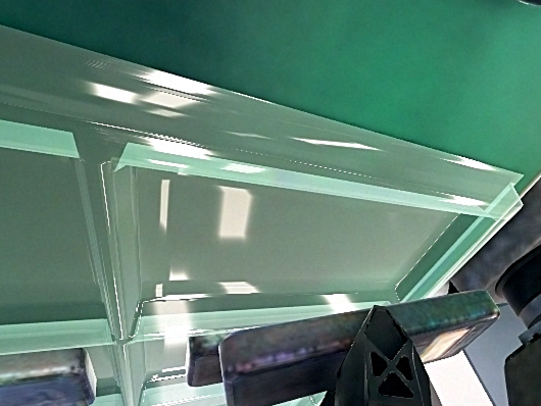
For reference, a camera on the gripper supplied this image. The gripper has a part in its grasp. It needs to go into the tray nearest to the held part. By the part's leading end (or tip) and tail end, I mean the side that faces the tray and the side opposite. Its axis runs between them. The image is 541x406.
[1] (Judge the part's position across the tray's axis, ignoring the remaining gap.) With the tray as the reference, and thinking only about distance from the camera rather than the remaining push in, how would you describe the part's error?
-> Further from the camera than the target

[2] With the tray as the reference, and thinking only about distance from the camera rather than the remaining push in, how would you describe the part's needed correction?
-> Closer to the camera

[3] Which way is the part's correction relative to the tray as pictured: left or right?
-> Left

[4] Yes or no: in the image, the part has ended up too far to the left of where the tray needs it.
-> No

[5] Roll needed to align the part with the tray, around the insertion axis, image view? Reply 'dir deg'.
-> cw 11
